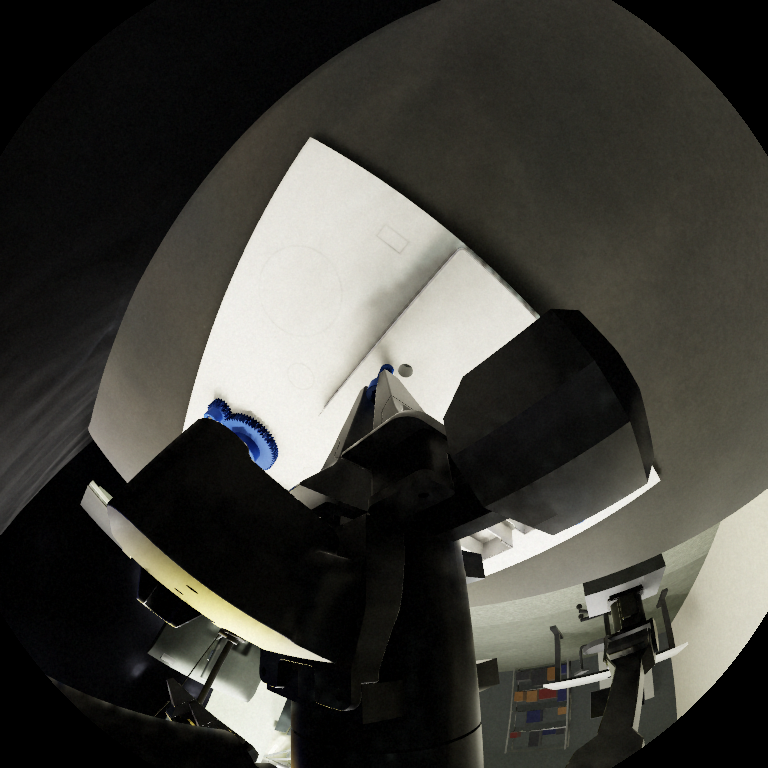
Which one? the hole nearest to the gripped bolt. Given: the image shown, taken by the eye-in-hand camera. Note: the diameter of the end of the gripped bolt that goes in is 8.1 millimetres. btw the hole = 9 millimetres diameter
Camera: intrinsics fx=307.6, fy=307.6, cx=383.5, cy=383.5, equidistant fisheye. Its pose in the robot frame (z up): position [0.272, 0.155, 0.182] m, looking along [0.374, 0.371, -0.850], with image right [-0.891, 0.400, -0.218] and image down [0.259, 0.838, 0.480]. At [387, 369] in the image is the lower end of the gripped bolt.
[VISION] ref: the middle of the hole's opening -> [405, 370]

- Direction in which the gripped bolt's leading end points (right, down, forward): [0.18, -0.51, 0.84]

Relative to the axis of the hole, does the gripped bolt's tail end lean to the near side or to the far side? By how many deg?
Hard to tell from this view: somewhere between 6° to the near side and 32° to the far side. A closer look or another angle would help.

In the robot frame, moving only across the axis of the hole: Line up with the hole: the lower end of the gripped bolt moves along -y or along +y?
+y

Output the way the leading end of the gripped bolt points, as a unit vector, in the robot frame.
[0.02, -0.04, -1.00]
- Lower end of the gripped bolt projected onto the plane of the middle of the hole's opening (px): [388, 368]
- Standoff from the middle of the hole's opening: 2 mm
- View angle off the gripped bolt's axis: 30°

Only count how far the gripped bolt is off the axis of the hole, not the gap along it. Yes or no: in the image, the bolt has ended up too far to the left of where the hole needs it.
Yes
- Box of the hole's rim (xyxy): [397, 363, 412, 377]

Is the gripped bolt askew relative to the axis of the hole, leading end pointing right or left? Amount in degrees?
Hard to tell from this view: probably between 19° left and 18° right. A closer look or another angle would help.

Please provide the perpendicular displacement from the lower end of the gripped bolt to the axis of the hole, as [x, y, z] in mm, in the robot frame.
[-9.4, 4.8, 0.0]
